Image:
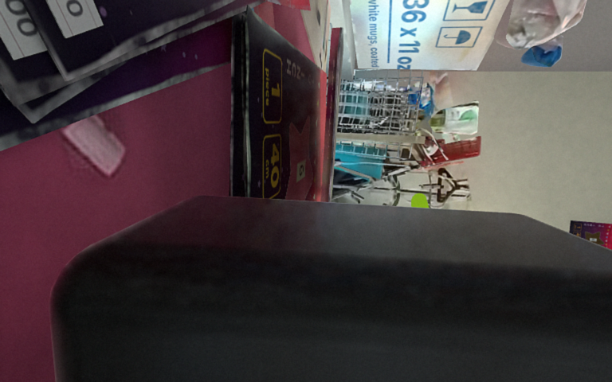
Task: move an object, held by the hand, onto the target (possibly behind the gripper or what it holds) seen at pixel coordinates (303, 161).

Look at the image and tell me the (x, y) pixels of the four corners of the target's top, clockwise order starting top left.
[253, 7], [327, 73], [321, 219], [255, 331]
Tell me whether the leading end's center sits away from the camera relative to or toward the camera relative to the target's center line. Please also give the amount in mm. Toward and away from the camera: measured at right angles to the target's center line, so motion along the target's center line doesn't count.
Hard to tell from this view: somewhere between 41.0 mm toward and 24.0 mm toward. A closer look or another angle would help.
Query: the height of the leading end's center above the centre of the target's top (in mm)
23.6 mm
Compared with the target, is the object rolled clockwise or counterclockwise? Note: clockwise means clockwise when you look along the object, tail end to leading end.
counterclockwise
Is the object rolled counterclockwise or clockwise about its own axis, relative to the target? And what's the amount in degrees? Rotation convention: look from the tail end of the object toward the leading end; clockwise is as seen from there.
counterclockwise, 14°
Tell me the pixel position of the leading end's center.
[324, 157]
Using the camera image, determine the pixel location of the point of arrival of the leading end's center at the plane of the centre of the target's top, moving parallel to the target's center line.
[293, 155]
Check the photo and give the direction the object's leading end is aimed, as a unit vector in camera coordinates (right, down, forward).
[-1.00, -0.06, 0.04]
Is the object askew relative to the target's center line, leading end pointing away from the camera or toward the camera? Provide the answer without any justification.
toward
